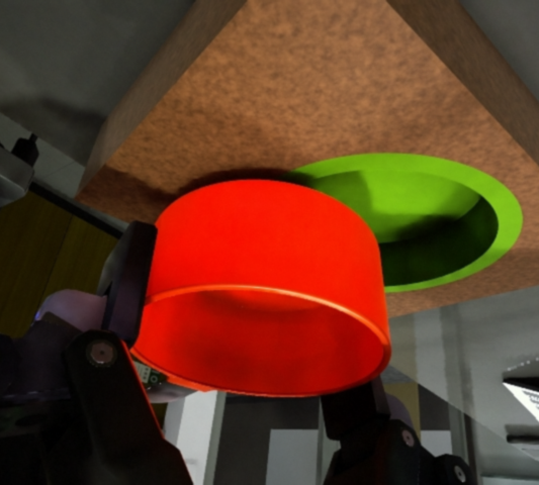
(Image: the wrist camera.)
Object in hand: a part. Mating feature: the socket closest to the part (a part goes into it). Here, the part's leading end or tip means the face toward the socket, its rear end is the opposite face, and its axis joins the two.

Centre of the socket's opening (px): (370, 241)
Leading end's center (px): (266, 254)
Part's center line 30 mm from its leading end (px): (255, 342)
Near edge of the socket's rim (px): (389, 168)
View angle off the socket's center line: 61°
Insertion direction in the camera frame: [0.10, -0.88, 0.47]
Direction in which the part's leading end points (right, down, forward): [0.09, -0.80, 0.59]
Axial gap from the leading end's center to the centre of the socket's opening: 1.0 cm
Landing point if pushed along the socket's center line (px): (269, 226)
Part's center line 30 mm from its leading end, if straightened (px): (254, 347)
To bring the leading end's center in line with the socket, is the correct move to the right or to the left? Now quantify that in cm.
Right, 3.3 cm
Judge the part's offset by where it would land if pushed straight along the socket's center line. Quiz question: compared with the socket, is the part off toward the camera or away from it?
Toward it
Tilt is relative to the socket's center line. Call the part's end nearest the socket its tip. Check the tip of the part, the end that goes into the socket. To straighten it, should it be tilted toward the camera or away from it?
Toward the camera
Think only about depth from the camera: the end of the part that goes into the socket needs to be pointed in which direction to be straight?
Toward the camera
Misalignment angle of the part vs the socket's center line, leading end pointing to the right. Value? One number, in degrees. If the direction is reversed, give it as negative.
-1
